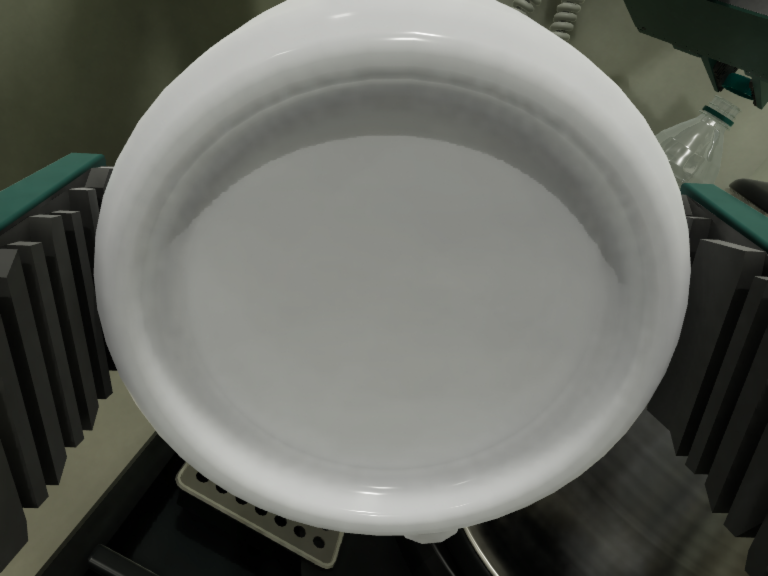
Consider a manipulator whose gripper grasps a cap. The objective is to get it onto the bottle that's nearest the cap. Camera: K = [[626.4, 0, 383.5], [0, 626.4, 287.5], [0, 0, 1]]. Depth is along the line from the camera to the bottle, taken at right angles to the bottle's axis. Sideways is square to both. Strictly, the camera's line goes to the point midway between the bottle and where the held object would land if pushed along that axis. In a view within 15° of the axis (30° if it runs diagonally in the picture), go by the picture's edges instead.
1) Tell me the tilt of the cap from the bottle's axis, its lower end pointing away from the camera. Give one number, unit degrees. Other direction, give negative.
-2
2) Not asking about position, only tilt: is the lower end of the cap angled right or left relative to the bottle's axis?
right
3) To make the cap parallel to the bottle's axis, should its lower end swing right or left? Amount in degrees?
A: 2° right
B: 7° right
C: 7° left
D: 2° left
C
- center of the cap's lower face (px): (738, 93)
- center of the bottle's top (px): (728, 102)
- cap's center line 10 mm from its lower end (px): (745, 82)
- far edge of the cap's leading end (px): (737, 95)
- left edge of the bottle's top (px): (714, 94)
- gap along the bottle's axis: 1.11 cm
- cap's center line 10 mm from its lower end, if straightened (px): (746, 82)
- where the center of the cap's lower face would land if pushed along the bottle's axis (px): (729, 104)
